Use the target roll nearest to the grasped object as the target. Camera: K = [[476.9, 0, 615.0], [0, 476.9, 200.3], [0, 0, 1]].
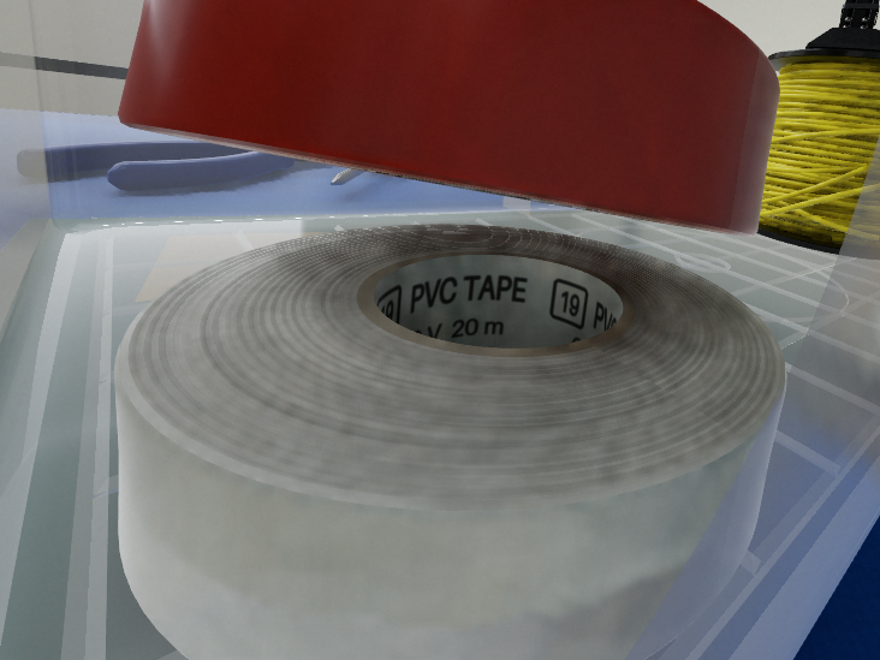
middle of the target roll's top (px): (506, 290)
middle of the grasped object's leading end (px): (488, 192)
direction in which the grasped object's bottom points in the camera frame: [-0.17, 0.98, -0.03]
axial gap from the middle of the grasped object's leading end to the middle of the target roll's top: 12 mm
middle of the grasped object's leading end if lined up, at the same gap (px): (516, 201)
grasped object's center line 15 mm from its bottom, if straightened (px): (499, 83)
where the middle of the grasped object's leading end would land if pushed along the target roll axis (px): (479, 276)

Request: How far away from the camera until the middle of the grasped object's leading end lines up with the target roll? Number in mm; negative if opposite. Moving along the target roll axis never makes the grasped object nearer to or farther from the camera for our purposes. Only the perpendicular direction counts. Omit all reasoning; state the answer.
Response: -5

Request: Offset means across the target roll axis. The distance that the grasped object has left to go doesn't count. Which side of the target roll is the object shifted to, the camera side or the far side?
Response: The far side, 5 mm.

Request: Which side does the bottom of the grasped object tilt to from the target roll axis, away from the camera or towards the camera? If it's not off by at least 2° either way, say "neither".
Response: towards

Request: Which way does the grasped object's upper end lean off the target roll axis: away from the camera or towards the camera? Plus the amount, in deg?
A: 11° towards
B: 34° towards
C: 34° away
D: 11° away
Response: D

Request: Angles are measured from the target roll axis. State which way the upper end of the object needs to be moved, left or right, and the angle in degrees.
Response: Left, 4 degrees

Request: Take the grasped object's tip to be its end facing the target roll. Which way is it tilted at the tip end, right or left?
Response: left
